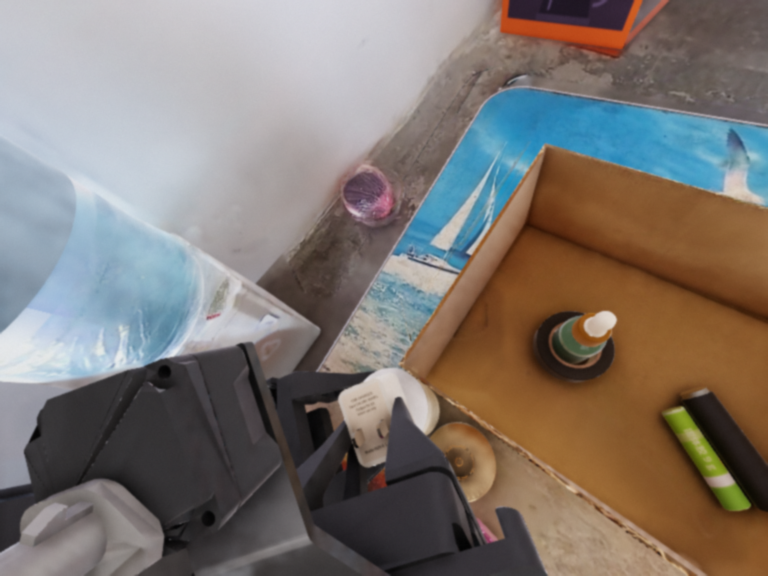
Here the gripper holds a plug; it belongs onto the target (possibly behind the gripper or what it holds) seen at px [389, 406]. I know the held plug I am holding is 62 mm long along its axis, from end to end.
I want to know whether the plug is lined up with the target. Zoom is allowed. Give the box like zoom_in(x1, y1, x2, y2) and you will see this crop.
zoom_in(330, 360, 470, 500)
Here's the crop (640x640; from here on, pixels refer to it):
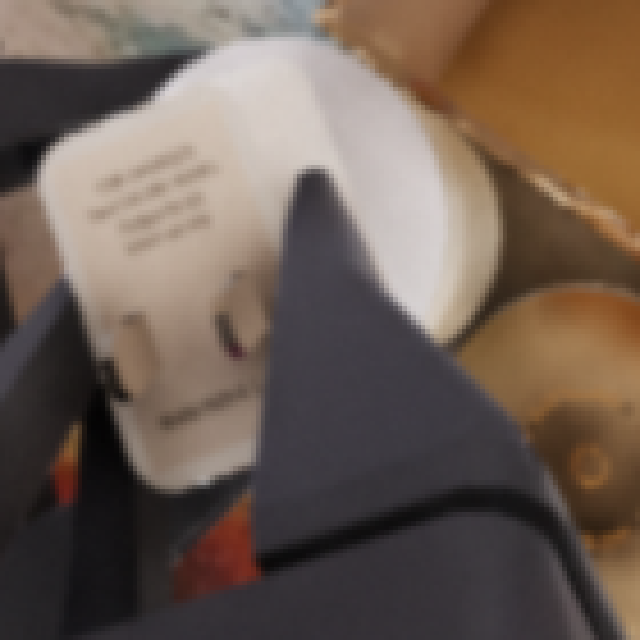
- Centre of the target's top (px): (271,213)
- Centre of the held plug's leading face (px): (265,213)
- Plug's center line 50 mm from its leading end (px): (182,287)
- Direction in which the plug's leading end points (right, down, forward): [0.20, 0.19, 0.96]
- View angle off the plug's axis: 13.8°
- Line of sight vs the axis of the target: 12.9°
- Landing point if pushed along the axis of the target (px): (273,214)
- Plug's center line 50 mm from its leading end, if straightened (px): (164,199)

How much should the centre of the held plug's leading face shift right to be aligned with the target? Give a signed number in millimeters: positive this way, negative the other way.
-0.2

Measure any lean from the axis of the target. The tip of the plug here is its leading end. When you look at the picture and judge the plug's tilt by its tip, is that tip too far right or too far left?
The tip is too far left.

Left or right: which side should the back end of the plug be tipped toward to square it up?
Left

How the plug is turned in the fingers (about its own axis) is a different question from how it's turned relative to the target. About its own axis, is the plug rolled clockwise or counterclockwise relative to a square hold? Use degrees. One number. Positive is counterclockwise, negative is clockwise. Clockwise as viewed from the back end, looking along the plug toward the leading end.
1.8

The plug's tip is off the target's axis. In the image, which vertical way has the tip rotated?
Up

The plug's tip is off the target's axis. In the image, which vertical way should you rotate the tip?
Down
